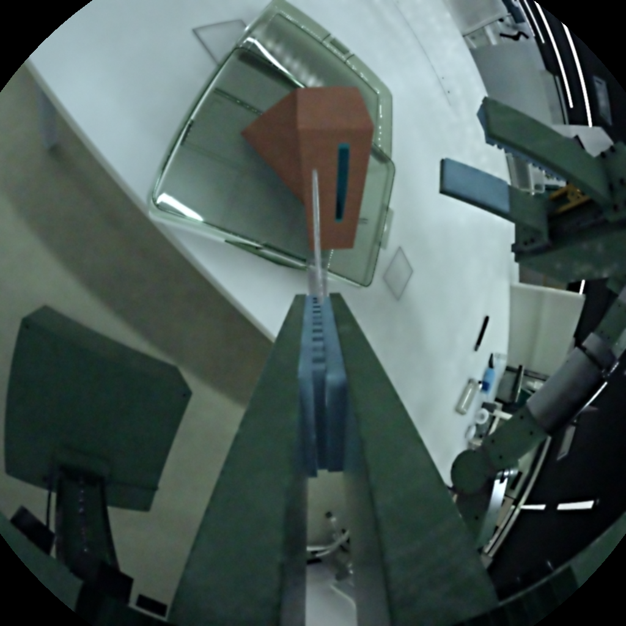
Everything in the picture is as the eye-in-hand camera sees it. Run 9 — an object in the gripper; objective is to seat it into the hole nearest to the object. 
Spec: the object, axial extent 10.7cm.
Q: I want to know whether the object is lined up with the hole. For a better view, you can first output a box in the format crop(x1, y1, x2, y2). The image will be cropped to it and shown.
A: crop(230, 110, 480, 360)
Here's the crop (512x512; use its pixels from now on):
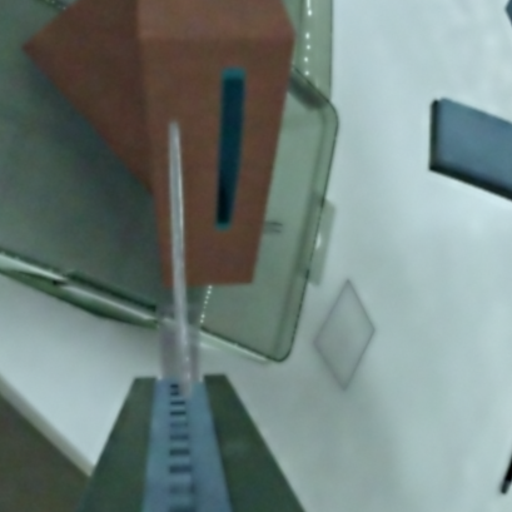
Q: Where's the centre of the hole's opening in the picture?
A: x=229, y=160
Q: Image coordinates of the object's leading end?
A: x=178, y=208
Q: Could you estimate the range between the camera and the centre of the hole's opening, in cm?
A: 14.0 cm
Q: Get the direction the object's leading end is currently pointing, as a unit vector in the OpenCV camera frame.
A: [-0.04, -0.89, 0.46]
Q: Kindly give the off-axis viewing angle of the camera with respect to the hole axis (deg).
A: 46.2
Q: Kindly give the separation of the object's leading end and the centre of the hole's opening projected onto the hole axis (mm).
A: 11.6
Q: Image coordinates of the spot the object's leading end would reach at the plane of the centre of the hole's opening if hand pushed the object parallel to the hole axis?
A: x=175, y=174
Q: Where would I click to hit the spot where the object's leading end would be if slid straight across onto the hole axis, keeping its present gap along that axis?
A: x=234, y=194
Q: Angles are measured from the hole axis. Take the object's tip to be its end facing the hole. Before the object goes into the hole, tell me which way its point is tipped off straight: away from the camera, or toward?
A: Away
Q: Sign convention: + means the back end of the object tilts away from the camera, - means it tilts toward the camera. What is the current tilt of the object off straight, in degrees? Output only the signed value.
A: -10.1
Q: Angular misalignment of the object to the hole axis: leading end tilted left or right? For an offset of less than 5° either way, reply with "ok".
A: ok
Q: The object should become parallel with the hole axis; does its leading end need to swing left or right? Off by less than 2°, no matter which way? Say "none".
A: none
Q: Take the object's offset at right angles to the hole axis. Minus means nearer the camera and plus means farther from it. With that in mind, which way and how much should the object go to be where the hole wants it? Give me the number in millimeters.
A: -3.0 mm
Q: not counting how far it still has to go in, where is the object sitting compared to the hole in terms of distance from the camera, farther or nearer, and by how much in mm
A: farther, 3.0 mm
